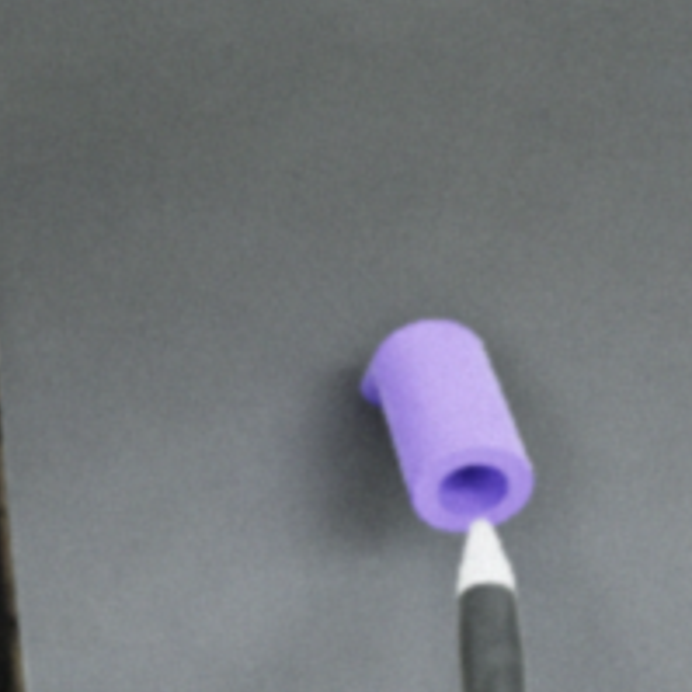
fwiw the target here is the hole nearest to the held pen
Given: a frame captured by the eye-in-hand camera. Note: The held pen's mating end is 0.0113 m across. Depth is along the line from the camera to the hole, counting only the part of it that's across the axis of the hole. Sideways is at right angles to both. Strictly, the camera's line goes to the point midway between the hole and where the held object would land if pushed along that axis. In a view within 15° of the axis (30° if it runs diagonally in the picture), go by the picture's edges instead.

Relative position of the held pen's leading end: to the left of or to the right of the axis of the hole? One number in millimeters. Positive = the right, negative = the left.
-0.7
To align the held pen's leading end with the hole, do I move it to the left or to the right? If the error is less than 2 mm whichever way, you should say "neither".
neither
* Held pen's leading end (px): [480, 526]
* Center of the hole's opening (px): [473, 490]
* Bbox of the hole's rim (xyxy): [436, 464, 508, 515]
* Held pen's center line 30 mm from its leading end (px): [491, 649]
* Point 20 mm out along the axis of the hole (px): [497, 565]
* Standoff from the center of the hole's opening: 7.3 mm
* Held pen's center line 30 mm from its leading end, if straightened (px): [518, 647]
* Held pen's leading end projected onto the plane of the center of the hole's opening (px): [472, 499]
